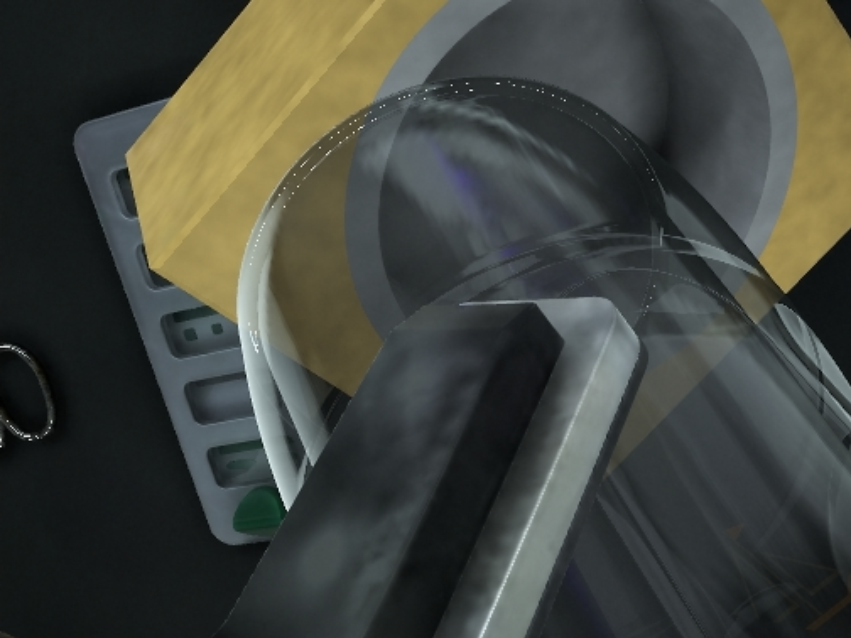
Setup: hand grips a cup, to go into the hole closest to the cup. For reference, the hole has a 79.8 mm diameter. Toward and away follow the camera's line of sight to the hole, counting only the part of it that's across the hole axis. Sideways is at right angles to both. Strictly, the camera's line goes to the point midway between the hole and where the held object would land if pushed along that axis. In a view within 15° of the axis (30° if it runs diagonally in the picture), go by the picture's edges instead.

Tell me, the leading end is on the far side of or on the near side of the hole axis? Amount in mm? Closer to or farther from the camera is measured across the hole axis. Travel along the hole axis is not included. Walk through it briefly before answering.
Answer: Leading end at [461, 292], hole at [585, 198]
Gap along the axis ≈ 7.9 mm
Pushed straight in, it lands at [446, 273]
Its miss has a component of 48.0 px to the near side
Scale that way ≈ 4.5 px/mm
Offset = 48.0 / 4.5 = 10.7 mm
Answer: Near side, 10.7 mm

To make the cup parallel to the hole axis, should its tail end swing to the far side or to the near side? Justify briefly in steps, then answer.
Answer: If it were straight, the cup would be seen about 35° from end-on
It's seen about 34° from end-on
Its tail end leans 35 - 34 = 1° to the near side, so its leading end points to the far side
Answer: Far side

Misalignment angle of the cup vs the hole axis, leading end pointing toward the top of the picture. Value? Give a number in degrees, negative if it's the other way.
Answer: 5

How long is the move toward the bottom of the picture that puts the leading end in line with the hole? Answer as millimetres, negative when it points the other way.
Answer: -27.5
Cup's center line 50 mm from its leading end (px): [569, 473]
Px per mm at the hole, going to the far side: 4.4
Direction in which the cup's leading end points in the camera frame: [-0.26, -0.51, 0.82]
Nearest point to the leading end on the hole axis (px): [606, 213]
